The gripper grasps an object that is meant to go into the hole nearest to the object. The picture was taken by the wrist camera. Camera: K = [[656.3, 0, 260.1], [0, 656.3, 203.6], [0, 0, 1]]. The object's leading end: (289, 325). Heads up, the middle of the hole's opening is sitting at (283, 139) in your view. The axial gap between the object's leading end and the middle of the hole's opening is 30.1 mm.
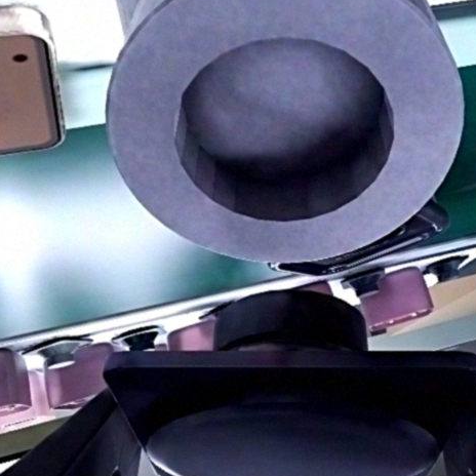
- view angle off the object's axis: 62°
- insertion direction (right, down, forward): [0.01, -0.64, 0.77]
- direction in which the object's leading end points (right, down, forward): [0.02, -0.79, 0.62]

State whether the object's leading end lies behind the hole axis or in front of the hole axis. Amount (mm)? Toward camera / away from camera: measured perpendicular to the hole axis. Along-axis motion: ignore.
21.0 mm behind

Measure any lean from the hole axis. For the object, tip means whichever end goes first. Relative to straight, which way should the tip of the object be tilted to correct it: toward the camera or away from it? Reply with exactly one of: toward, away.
away

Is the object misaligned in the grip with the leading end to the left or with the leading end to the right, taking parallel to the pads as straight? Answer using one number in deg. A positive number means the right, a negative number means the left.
0

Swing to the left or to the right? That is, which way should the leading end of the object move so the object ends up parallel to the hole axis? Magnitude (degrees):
1° left
